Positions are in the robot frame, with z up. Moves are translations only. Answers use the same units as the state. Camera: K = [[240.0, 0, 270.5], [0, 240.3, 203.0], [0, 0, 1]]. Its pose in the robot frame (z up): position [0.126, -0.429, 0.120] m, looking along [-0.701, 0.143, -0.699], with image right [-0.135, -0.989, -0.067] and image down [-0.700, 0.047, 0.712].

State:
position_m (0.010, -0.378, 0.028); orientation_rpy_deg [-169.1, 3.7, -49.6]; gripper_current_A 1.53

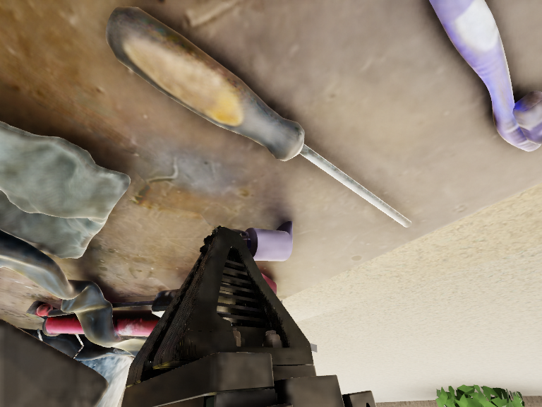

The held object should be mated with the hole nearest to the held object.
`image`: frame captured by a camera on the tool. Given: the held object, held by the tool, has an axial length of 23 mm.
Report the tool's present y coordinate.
-0.378

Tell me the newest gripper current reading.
1.53 A
